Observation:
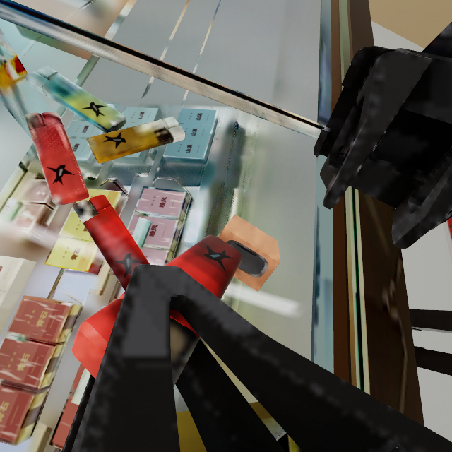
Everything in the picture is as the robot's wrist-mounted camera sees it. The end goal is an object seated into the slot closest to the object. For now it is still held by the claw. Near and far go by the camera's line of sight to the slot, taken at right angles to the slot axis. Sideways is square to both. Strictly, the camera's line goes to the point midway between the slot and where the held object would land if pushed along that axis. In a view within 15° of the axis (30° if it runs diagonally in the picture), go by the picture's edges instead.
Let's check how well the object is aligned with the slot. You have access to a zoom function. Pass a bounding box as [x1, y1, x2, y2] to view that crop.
[150, 160, 290, 300]
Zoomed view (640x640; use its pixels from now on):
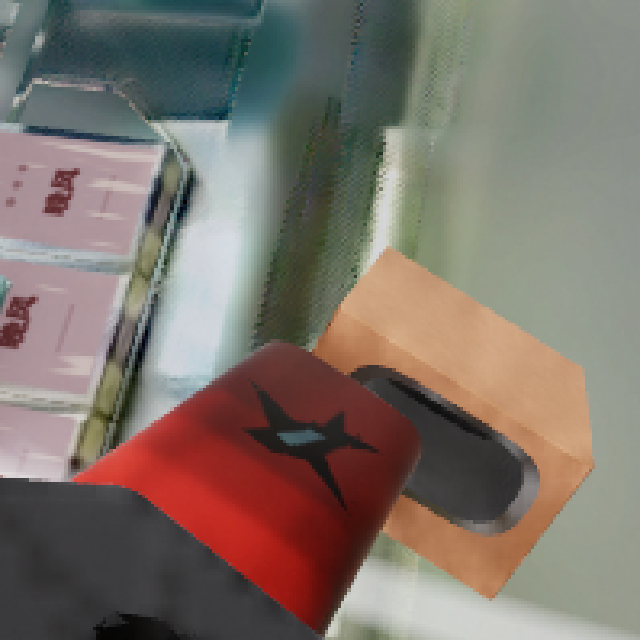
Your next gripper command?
Tilt the object's back end 5° to the right, pivoting on its leading end. Shift the object 13.3 mm to the right and 6.7 mm away from the viewer. Then slide it straight in.
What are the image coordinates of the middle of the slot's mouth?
[430, 451]
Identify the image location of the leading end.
[336, 409]
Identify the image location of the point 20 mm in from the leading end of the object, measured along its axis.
[282, 468]
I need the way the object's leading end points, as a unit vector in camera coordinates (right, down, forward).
[0.26, -0.20, 0.94]
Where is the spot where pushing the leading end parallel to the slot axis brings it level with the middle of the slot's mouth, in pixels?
[358, 370]
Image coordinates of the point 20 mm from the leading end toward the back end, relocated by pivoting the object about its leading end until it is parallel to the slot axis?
[295, 479]
